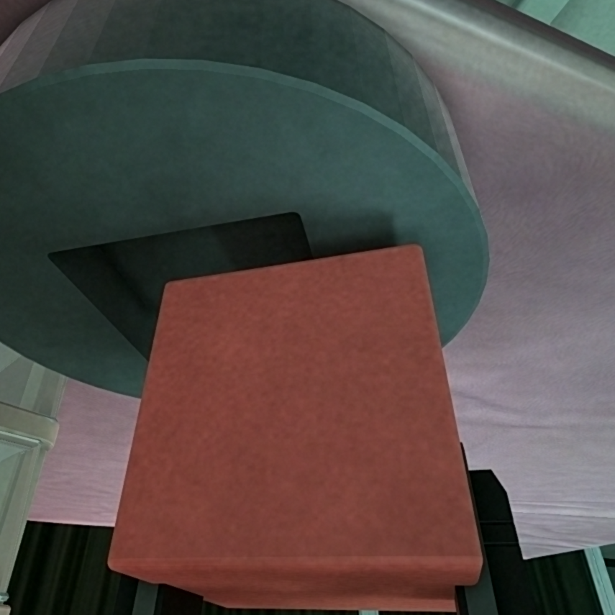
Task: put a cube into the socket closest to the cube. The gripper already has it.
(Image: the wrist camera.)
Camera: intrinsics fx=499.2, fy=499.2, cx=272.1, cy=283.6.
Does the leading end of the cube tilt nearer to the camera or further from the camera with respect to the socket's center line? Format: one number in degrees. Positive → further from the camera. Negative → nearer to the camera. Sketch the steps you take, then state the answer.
If it were straight, the cube would be seen about 59° from end-on
It's seen about 58° from end-on
Its rear end leans 59 - 58 = 1° nearer to the camera, so its leading end points further from the camera
So: +1

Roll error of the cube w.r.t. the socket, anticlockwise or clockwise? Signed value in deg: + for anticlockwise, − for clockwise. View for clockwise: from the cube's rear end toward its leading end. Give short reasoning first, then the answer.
Across its leading end, its midline runs from [209, 344] to [426, 318]
Matched to the socket, that would run from [208, 343] to [427, 320]
So it's rolled about 1° anticlockwise
So: +1

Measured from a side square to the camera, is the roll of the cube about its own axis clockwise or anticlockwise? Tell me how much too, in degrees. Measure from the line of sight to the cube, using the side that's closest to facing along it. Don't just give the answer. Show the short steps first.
Across its leading end, its midline runs from [209, 344] to [426, 318]
Square to the camera, that would run from [203, 332] to [425, 331]
So it's rolled about 12° anticlockwise
So: Anticlockwise, 12°

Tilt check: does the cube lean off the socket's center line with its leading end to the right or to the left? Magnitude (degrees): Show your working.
Leading end at [312, 332]
50 mm back along its center line: [314, 500]
If it were straight, that would be at [317, 502]
The difference has a component of 3.4 px to the left
At about 3.95 px/mm, that's 3.4 / 3.95 = 0.9 mm
Its rear end leans asin(0.9 / 50) = 1° that way, so its leading end points to the right
So: Right, 1°

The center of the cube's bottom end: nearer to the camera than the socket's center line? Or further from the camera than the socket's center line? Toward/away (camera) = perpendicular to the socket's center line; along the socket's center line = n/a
Nearer

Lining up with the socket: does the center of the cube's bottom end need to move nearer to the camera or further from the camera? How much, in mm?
Further, 4.0 mm
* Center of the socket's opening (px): [212, 309]
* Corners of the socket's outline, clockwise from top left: [42, 253], [299, 210], [341, 351], [157, 370]
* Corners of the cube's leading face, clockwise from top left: [162, 279], [421, 239], [431, 373], [243, 391]
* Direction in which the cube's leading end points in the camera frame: [0.04, -0.79, 0.61]

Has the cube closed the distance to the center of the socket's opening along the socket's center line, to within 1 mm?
No
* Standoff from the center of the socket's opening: 9.7 mm
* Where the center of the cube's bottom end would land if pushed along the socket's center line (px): [311, 306]
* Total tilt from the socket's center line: 2°
